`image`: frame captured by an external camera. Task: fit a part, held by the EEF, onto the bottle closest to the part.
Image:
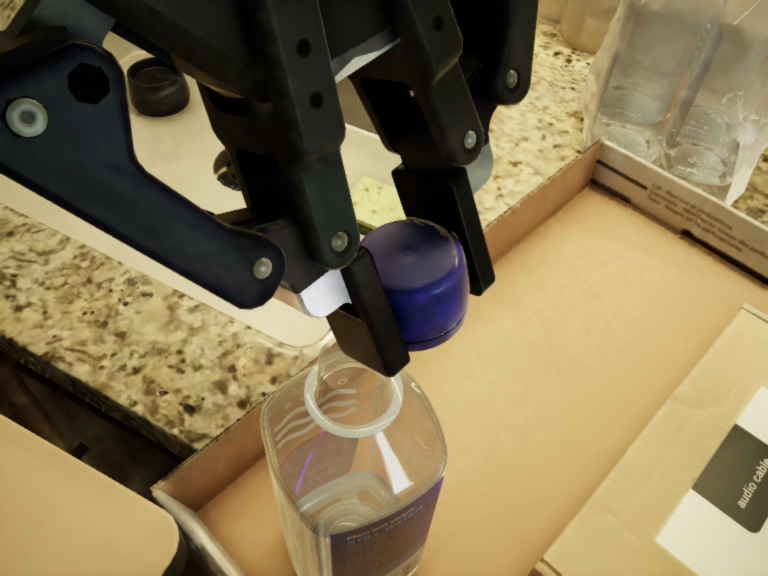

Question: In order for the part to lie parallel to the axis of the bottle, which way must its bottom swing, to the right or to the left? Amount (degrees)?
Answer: 9 degrees left

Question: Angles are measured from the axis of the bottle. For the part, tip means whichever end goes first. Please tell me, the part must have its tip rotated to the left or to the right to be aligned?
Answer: To the left.

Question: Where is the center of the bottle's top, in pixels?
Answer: (354, 361)

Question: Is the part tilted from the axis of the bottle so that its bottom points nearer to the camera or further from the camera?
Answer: Nearer

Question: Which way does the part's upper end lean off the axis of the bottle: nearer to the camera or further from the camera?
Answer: Further

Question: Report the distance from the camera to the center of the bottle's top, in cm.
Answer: 20.6 cm

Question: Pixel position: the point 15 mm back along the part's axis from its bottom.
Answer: (408, 272)

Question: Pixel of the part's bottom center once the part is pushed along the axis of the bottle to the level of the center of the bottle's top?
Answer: (405, 372)

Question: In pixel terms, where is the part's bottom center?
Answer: (413, 309)

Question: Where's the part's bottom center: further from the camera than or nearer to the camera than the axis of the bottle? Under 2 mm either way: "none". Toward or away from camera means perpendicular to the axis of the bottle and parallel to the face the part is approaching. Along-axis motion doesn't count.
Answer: Nearer

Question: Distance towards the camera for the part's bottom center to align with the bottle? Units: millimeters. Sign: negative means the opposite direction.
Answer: -2.7

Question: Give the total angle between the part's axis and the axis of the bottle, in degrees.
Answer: 9
